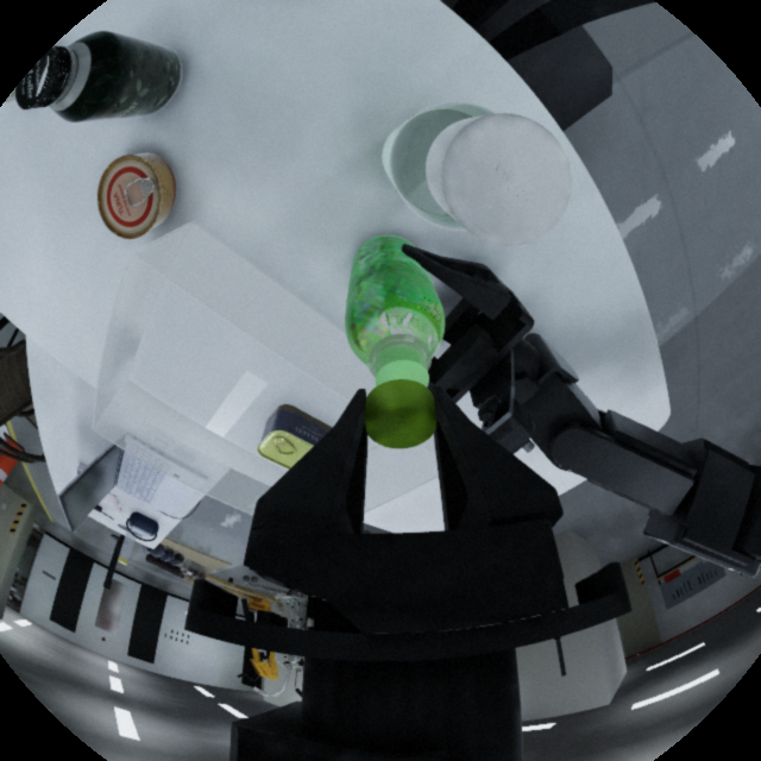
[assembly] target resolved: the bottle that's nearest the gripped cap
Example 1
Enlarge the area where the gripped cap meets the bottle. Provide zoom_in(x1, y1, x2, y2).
zoom_in(330, 340, 450, 460)
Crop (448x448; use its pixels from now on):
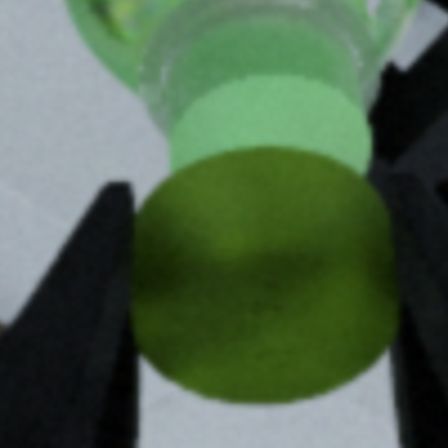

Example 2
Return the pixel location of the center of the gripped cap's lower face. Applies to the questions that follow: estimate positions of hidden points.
[261, 242]

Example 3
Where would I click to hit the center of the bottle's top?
[270, 155]

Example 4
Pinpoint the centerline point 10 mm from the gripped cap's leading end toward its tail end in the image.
[265, 307]

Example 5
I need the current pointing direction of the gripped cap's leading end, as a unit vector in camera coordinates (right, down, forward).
[-0.01, -0.67, 0.74]

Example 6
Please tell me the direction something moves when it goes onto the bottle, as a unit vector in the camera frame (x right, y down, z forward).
[-0.02, -0.66, 0.75]

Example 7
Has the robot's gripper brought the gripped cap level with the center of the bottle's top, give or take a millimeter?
no

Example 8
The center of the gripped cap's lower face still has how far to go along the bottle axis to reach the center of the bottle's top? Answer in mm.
15.4 mm

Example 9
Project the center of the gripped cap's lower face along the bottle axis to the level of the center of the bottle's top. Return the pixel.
[252, 155]

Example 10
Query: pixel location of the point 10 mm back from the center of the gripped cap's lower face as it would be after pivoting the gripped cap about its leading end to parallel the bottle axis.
[267, 306]

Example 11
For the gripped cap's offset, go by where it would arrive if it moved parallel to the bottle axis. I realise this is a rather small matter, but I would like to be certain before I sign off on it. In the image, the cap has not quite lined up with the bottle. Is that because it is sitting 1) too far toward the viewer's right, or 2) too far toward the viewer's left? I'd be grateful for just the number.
2

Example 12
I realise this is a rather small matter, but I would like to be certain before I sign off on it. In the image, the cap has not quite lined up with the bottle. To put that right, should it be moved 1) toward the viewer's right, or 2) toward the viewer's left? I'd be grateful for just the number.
1
